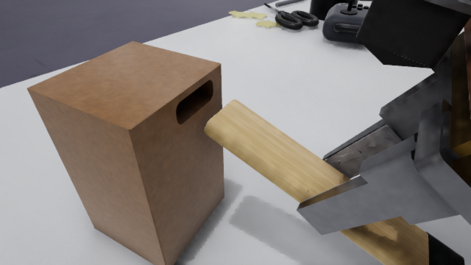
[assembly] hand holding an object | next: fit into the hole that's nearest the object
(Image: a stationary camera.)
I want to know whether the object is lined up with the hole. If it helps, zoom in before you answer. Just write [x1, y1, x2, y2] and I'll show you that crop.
[160, 10, 410, 260]
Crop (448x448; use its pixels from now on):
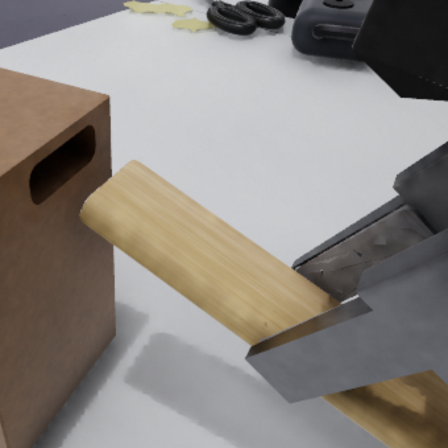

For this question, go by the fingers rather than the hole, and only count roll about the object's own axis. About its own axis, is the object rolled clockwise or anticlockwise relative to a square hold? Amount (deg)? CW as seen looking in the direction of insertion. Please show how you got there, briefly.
Across its leading end, its midline runs from x=101, y=197 to x=111, y=174
Square in the fingers, that would run from x=101, y=197 to x=111, y=175
So it's rolled about 2° clockwise
=> Clockwise, 2 degrees

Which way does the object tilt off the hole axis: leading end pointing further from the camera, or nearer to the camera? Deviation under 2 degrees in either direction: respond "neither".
Nearer

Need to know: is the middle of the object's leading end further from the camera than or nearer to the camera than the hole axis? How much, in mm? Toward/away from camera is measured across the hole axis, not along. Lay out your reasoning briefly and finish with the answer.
Leading end at x=106, y=186, hole at x=65, y=163
Gap along the axis ≈ 7.4 mm
Pushed straight in, it lands at x=84, y=179
Its miss has a component of 23.6 px further from the camera
Scale that way ≈ 1.78 px/mm
Offset = 23.6 / 1.78 = 13.3 mm
=> Further, 13.3 mm

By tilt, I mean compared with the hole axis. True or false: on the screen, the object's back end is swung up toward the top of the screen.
False

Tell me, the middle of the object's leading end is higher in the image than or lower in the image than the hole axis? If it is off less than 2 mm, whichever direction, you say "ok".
Lower

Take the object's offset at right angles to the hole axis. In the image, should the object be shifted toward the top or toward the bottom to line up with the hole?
Toward the top

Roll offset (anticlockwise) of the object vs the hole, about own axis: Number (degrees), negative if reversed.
-2
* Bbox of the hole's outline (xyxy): [29, 125, 95, 204]
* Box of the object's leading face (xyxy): [77, 158, 132, 217]
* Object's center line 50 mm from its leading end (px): x=250, y=289
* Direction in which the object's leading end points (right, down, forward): [-0.80, -0.58, 0.14]
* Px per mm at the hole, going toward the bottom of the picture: 3.7
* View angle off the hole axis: 59 degrees
